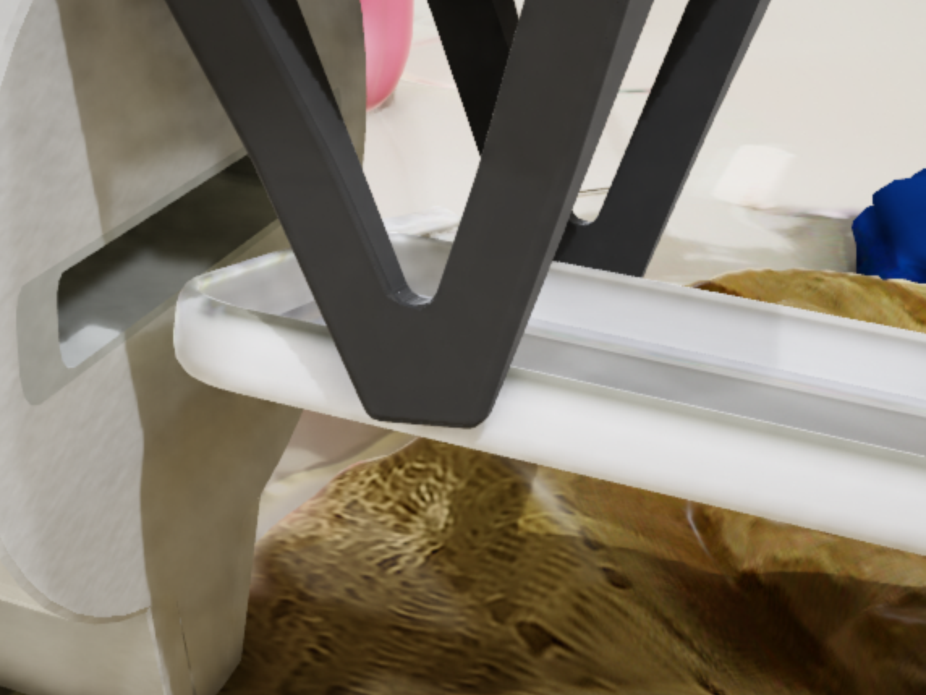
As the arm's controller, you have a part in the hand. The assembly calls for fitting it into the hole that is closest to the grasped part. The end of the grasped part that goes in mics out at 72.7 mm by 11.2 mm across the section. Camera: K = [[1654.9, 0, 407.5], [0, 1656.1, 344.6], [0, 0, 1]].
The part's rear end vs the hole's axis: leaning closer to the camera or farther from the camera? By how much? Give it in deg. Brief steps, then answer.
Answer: Leading end at (259, 286)
50 mm back along its center line: (590, 357)
If it were straight, that would be at (589, 357)
The difference has a component of 1.5 px farther from the camera
At about 1.65 px/mm, that's 1.5 / 1.65 = 0.9 mm
Its rear end leans asin(0.9 / 50) = 1° that way, so its leading end points closer to the camera
Answer: 1° farther
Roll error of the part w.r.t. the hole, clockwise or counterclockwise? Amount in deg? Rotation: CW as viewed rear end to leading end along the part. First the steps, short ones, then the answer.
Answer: Across its leading end, its midline runs from (255, 322) to (263, 250)
Matched to the hole, that would run from (258, 319) to (259, 252)
So it's rolled about 13° clockwise
Answer: 13° clockwise
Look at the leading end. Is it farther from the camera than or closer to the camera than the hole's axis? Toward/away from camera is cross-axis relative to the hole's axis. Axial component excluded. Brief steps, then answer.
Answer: Leading end at (259, 286), hole at (205, 226)
Gap along the axis ≈ 6.9 mm
Pushed straight in, it lands at (216, 277)
Its miss has a component of 21.1 px farther from the camera
Scale that way ≈ 3.09 px/mm
Offset = 21.1 / 3.09 = 6.8 mm
Answer: farther
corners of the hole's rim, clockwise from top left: (55, 277), (319, 108), (317, 188), (61, 377)
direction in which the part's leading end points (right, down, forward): [-0.93, -0.20, 0.31]
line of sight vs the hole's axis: 63°
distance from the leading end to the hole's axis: 9.7 mm
